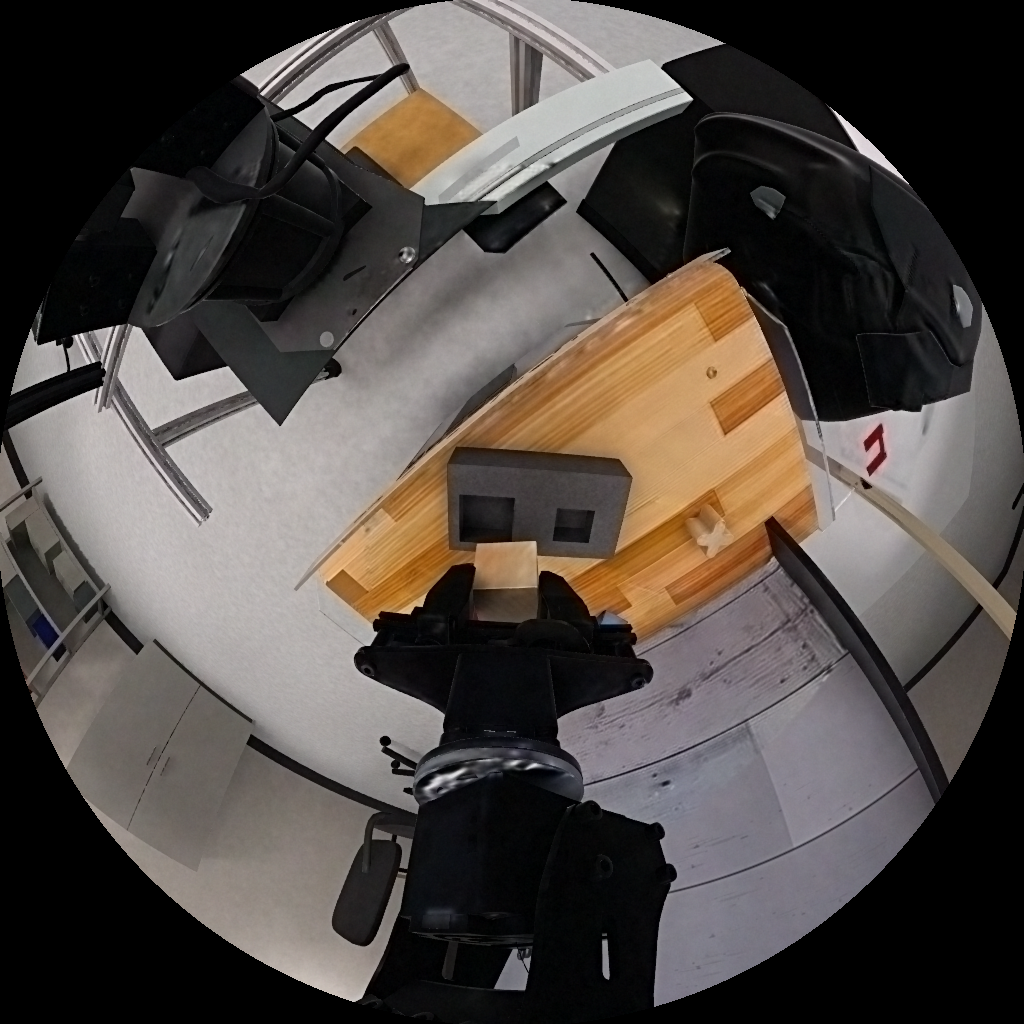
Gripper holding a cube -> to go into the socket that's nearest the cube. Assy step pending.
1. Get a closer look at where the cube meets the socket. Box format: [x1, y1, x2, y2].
[450, 450, 640, 640]
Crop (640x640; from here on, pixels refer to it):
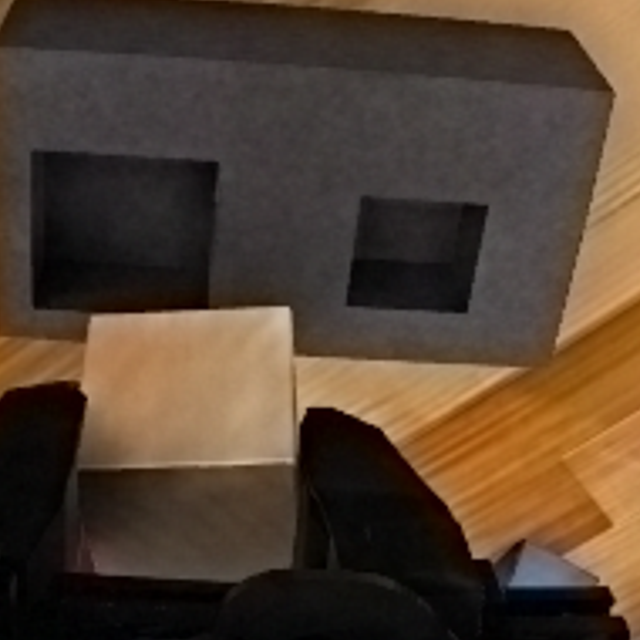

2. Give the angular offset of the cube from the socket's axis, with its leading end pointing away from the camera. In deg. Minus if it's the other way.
-10

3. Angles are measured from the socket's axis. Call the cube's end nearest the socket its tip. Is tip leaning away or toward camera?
toward

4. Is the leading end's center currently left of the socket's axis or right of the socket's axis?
Right

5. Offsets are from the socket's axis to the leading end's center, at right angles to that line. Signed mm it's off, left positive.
-15 mm

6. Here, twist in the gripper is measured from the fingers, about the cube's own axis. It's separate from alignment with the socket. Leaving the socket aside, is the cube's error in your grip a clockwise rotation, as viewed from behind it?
No

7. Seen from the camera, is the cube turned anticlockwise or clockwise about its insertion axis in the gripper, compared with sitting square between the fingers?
Anticlockwise

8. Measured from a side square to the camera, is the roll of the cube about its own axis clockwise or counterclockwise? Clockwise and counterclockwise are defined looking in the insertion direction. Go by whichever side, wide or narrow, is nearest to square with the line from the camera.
Counterclockwise

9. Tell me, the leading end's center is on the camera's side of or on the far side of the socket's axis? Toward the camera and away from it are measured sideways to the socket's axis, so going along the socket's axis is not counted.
Far side

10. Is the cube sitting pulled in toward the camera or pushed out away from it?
Pushed out away from the camera, 3 mm.

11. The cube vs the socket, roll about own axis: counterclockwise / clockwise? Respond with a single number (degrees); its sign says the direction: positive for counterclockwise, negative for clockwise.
9
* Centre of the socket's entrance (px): (122, 238)
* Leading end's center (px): (199, 378)
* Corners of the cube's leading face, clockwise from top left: (89, 312), (290, 303), (299, 437), (118, 443)
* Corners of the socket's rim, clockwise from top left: (30, 149), (220, 161), (207, 320), (32, 308)
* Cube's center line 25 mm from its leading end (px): (192, 507)
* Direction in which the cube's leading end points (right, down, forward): [0.03, -0.62, 0.79]
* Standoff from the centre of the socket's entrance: 35 mm
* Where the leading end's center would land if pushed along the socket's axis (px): (203, 260)
